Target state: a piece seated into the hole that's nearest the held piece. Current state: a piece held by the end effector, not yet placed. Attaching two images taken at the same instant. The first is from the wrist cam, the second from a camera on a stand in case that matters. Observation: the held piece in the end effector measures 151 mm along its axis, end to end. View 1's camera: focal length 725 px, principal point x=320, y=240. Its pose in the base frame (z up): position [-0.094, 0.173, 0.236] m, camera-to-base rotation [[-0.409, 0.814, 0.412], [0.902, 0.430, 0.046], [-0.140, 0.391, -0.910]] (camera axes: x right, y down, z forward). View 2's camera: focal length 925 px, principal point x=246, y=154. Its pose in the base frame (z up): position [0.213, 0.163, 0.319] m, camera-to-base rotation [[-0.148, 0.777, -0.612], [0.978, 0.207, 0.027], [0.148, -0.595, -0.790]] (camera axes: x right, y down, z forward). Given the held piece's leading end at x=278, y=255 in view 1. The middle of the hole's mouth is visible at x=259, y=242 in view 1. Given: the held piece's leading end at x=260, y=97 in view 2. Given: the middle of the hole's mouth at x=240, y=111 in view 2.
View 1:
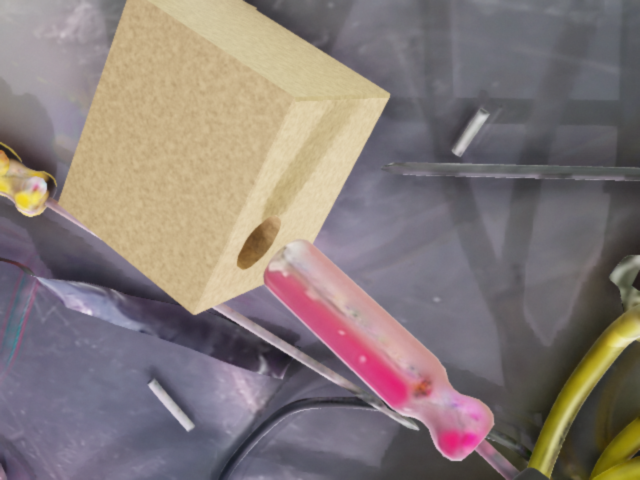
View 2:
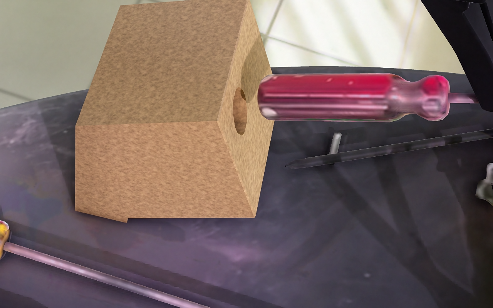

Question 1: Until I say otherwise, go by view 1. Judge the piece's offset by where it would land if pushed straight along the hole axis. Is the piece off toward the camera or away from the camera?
toward the camera
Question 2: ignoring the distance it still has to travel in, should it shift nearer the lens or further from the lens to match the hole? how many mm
further from the lens, 5.0 mm
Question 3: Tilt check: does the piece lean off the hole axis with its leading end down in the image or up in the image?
up
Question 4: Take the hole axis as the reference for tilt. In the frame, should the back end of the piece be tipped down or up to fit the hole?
up
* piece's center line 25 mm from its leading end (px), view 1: x=347, y=320
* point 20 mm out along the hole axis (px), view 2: x=293, y=109
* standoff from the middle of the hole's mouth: 8.2 mm
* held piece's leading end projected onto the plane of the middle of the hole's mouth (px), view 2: x=238, y=98
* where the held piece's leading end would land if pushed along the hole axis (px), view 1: x=254, y=237
